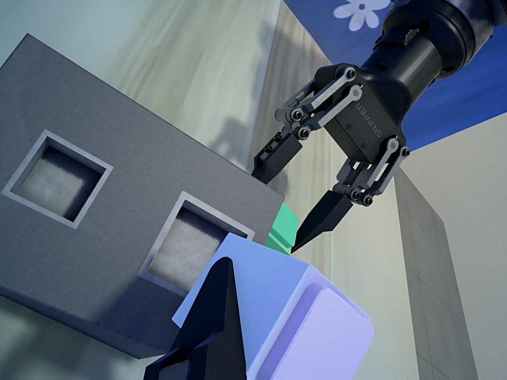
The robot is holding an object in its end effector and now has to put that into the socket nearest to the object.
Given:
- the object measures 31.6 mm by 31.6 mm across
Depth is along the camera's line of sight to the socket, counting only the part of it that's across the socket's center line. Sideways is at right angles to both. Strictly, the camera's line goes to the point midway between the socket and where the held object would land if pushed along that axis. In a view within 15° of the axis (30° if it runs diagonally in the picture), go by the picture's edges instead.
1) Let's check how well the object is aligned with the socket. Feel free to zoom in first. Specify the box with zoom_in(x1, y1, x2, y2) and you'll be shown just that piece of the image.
zoom_in(120, 110, 390, 380)
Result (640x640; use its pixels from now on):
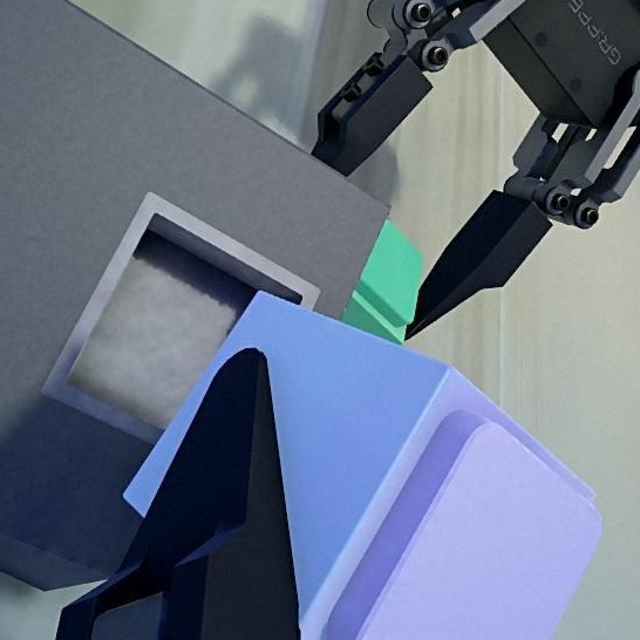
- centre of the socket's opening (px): (191, 337)
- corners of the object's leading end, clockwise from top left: (258, 288), (394, 397), (282, 586), (120, 496)
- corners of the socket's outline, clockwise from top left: (154, 211), (303, 296), (226, 461), (63, 383)
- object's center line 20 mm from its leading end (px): (356, 497)
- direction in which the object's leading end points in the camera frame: [-0.56, -0.11, 0.82]
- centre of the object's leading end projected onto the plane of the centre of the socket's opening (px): (186, 406)
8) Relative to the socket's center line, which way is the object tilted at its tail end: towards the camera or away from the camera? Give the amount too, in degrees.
12° away
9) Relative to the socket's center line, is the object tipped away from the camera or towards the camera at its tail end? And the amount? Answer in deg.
12° away
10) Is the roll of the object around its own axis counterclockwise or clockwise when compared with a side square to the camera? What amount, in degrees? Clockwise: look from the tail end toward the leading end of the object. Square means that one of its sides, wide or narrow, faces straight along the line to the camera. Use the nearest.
1° clockwise
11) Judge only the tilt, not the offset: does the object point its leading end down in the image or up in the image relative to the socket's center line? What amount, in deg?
7° up
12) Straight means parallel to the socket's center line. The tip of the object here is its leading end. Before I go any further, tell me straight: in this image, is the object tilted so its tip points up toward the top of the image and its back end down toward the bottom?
Yes
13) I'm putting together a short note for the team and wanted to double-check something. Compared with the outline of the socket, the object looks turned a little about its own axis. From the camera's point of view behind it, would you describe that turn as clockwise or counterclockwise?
Clockwise
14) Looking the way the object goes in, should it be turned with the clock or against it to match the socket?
Against it
